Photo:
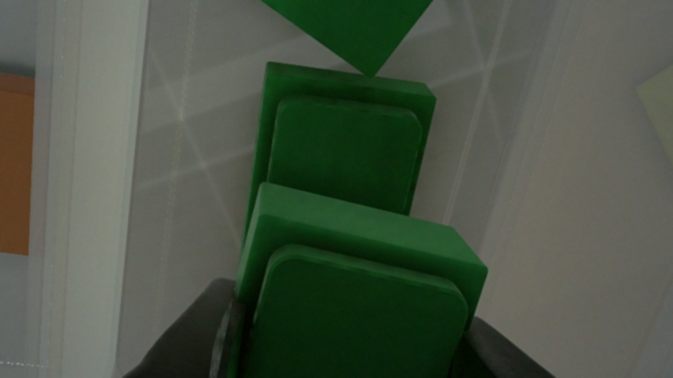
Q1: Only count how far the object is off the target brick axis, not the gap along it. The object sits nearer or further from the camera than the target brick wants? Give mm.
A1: Nearer, 5.2 mm.

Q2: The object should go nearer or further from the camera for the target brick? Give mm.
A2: Further, 5.2 mm.

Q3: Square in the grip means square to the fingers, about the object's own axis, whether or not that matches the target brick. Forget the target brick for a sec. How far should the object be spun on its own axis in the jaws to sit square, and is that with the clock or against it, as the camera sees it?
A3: 6 degrees against the clock

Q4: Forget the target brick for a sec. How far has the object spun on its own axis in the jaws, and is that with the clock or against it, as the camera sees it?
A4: 6 degrees with the clock

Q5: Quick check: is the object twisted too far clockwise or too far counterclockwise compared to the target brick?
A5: clockwise

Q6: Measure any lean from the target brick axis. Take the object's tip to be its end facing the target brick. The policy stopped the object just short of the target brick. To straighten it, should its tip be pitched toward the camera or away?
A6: Its tip should be pitched toward the camera.

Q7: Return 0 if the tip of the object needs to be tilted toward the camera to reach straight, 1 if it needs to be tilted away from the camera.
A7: 0
